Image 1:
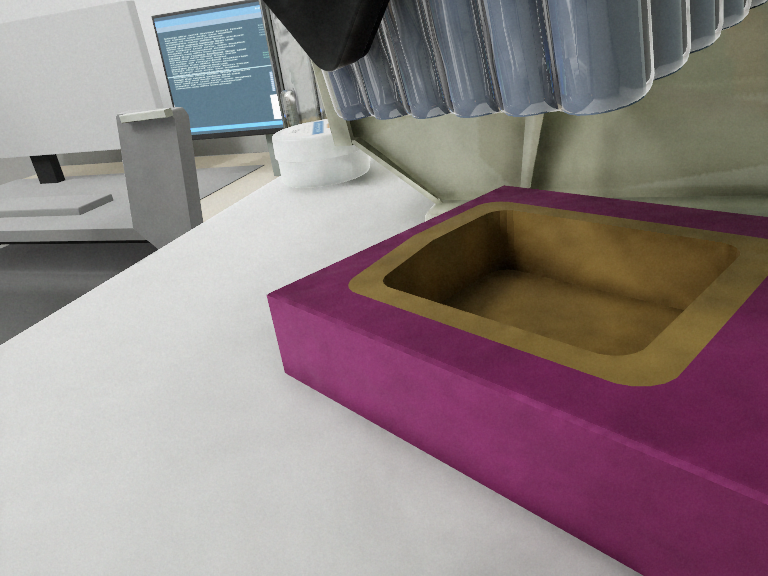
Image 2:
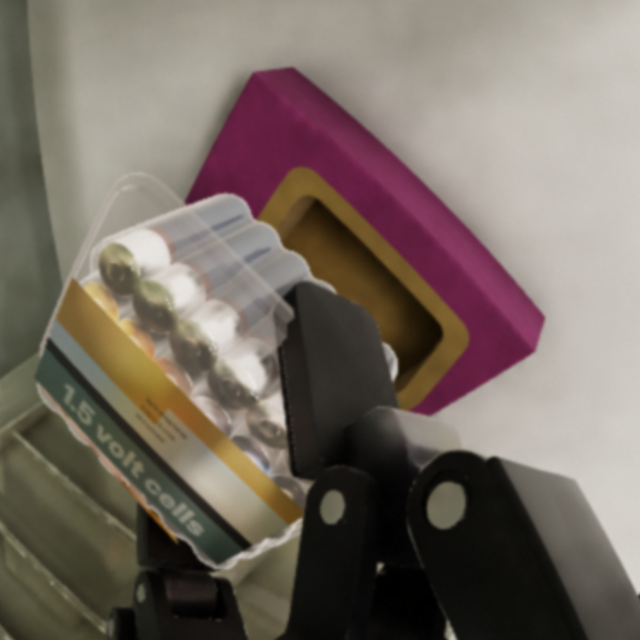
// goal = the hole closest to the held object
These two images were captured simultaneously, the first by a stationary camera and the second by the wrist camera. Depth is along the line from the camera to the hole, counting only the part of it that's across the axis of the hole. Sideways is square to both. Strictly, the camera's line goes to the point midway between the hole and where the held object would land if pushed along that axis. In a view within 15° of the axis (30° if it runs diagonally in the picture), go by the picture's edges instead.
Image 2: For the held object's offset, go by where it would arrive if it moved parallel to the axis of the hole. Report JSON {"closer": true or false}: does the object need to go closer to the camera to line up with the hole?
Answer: {"closer": false}
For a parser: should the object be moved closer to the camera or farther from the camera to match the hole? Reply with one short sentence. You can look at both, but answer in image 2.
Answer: It should be moved farther from the camera.
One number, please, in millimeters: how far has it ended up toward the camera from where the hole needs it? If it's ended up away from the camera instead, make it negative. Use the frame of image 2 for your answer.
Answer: +16.1 mm
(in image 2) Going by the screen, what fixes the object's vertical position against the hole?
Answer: Bring it lower
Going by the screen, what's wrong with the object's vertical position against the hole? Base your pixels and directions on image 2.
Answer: It's high
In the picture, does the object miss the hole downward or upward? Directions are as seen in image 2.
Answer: It misses upward in the picture.
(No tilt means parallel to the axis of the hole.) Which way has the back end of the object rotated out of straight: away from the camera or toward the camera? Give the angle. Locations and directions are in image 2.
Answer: Toward the camera, 11°
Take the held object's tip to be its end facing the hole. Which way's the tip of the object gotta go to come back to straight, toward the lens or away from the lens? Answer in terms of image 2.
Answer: Toward
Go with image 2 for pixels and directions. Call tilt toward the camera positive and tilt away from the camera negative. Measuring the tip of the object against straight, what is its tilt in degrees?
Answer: -11°
